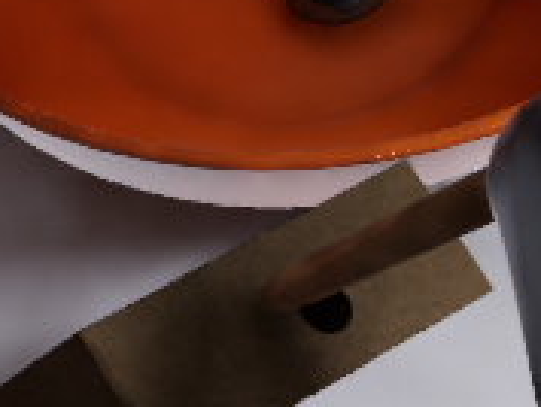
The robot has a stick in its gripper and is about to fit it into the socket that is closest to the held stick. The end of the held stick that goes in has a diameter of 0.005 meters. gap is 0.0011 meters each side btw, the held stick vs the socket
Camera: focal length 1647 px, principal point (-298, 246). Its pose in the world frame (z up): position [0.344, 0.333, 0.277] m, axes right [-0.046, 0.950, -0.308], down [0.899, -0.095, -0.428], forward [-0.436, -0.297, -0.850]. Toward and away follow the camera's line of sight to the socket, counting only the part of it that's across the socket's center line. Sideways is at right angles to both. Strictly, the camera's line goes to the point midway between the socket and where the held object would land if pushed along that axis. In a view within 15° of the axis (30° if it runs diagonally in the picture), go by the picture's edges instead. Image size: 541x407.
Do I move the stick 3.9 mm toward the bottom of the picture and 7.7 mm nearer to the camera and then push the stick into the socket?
No. That move goes the wrong way. Swing the stick's back end 3° toward the top of the picture and 3° further from the camera, pivoting on its leading end. Shift the stick 3.9 mm toward the bottom of the picture and 7.7 mm further from the camera. Then guide it straight in.
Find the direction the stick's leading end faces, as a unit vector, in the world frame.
[-0.15, -0.50, -0.85]
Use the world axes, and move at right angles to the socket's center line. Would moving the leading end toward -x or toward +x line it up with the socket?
-x
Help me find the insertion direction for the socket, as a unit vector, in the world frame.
[-0.08, -0.52, -0.85]
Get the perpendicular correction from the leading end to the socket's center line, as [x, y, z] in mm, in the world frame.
[-1.0, 7.4, -4.4]
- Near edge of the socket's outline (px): (303, 317)
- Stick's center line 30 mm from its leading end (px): (422, 225)
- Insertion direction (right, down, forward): [-0.22, 0.35, 0.91]
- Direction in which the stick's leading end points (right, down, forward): [-0.20, 0.28, 0.94]
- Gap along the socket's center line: 1.1 mm
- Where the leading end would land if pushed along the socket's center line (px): (259, 303)
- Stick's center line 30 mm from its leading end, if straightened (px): (424, 206)
